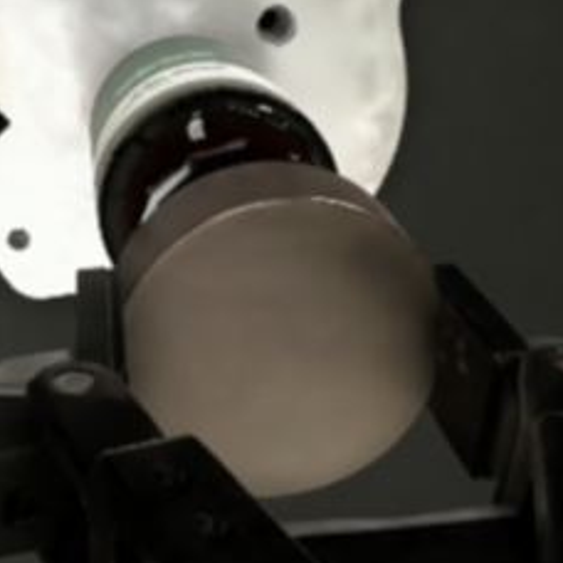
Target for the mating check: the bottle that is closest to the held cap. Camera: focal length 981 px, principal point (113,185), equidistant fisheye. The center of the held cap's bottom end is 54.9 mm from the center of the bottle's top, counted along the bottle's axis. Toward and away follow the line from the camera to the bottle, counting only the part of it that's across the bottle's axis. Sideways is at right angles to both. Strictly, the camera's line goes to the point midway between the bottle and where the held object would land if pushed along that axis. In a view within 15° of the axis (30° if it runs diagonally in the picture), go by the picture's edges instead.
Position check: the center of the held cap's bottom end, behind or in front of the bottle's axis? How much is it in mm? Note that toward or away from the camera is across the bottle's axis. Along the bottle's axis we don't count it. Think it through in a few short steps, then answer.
Leading end at (264,310), bottle at (239,248)
Gap along the axis ≈ 54.9 mm
Pushed straight on, it lands at (218,207)
Its miss has a component of 46.4 px toward the viewer
Scale that way ≈ 4.07 px/mm
Offset = 46.4 / 4.07 = 11.4 mm
Final answer: 11.4 mm in front
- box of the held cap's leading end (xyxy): [107, 160, 414, 441]
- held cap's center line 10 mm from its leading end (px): (274,337)
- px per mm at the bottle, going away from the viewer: 4.0
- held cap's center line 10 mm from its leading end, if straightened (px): (275,336)
